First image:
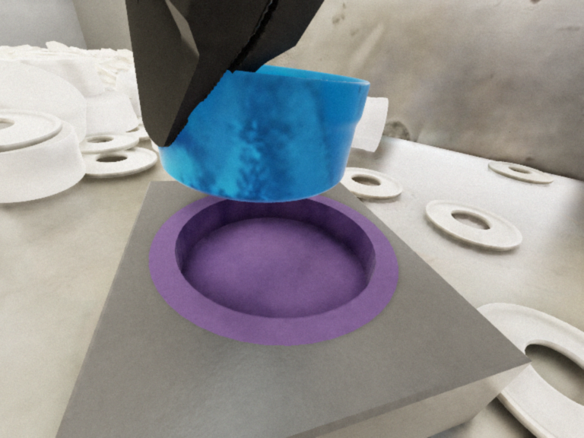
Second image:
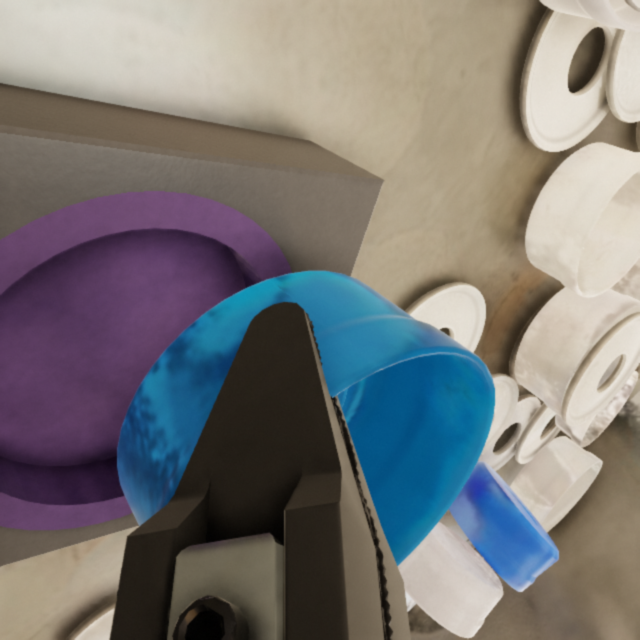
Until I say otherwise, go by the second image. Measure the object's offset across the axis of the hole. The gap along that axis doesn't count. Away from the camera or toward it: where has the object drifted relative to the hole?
Away from it
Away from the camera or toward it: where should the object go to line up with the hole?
Toward it
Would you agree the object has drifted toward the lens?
No
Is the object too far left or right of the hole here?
right
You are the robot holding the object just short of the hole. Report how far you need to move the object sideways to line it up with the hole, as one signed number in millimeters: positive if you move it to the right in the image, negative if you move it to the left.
-15.8 mm
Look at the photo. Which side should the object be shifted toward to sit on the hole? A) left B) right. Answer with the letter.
A
